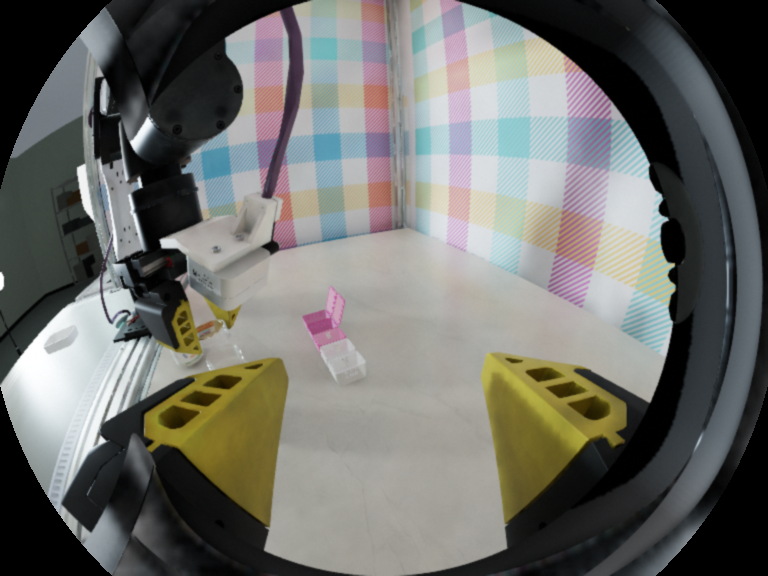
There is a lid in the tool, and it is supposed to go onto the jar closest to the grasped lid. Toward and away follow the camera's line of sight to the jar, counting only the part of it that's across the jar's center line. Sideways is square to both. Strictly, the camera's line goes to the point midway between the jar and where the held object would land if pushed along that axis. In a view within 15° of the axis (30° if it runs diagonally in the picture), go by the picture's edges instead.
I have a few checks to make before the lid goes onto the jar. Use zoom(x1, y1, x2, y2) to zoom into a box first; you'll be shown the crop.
zoom(170, 280, 270, 380)
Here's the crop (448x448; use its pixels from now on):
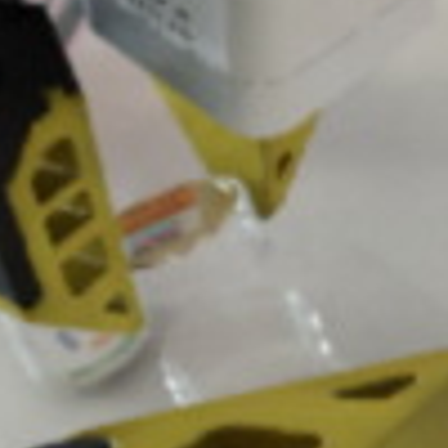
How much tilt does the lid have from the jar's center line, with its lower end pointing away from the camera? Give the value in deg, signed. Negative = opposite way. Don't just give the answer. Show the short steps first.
If it were straight, the lid would be seen about 60° from end-on
It's seen about 65° from end-on
Its tail end leans 65 - 60 = 5° further from the camera, so its lower end points nearer to the camera
Answer: -5
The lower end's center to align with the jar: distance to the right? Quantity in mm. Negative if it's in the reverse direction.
4.2
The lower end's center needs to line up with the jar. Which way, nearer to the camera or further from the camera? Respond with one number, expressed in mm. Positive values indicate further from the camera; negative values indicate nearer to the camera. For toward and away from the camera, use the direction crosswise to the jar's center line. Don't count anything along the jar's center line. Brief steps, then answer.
Lower end at (191, 281), jar at (233, 330)
Gap along the axis ≈ 3.7 mm
Pushed straight on, it lands at (197, 296)
Its miss has a component of 46.3 px further from the camera
Scale that way ≈ 2.56 px/mm
Offset = 46.3 / 2.56 = 18.1 mm
Answer: -18.1
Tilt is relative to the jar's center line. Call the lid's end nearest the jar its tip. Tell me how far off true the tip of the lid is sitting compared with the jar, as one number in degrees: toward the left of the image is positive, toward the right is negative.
-2°
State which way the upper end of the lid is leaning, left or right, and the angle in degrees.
Left, 2 degrees
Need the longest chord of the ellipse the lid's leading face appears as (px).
173
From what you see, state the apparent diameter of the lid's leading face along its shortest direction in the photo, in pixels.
79
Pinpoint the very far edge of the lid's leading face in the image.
(178, 247)
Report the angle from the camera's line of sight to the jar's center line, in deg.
57
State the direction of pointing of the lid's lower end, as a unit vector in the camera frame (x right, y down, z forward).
[0.13, 0.90, 0.42]
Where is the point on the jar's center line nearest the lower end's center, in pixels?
(227, 316)
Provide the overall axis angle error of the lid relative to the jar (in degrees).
5
